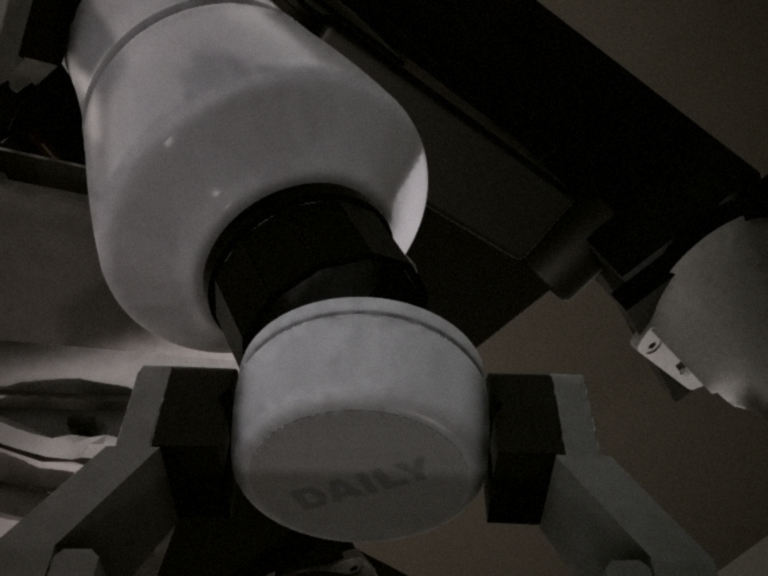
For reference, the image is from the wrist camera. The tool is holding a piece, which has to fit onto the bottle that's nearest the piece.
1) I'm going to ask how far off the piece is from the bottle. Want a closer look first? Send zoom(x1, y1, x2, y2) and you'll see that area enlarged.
zoom(180, 190, 530, 540)
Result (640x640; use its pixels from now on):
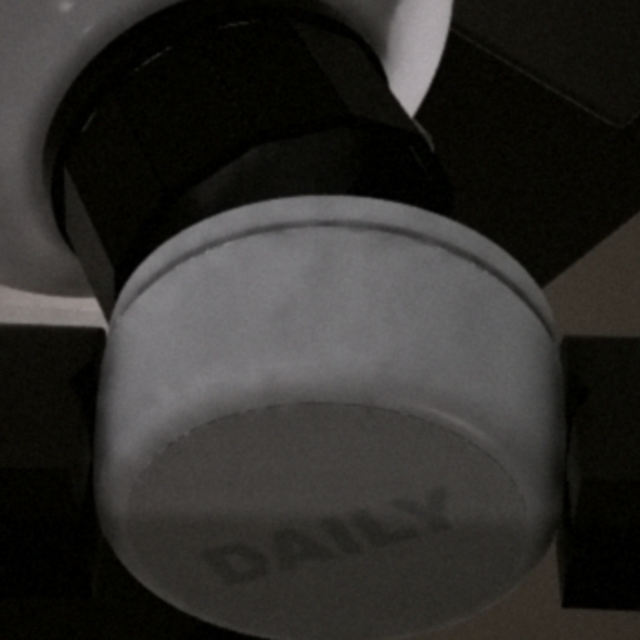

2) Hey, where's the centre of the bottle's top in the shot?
(289, 263)

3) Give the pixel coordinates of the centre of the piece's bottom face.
(334, 355)

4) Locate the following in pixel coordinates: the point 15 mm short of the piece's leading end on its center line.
(328, 492)

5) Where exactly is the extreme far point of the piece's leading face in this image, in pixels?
(395, 486)

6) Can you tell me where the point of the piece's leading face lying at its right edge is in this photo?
(551, 303)

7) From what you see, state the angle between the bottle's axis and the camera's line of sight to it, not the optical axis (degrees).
50°

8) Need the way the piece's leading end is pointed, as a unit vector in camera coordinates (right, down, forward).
[0.01, -0.68, 0.74]

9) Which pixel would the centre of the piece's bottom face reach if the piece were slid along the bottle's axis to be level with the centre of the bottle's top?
(291, 280)

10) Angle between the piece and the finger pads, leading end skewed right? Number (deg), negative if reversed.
0

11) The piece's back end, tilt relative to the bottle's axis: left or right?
left

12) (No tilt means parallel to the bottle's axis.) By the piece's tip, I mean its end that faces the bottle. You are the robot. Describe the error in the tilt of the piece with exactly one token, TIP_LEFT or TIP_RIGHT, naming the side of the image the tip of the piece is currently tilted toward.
TIP_RIGHT

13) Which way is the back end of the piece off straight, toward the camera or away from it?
Toward the camera, by 10°.

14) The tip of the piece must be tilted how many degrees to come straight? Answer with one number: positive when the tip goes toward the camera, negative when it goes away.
+10°

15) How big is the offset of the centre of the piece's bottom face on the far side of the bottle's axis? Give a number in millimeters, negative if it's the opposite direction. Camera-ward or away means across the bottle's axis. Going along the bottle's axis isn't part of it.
2.3

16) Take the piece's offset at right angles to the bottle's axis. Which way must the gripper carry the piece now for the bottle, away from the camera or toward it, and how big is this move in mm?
Toward the camera, 2.3 mm.
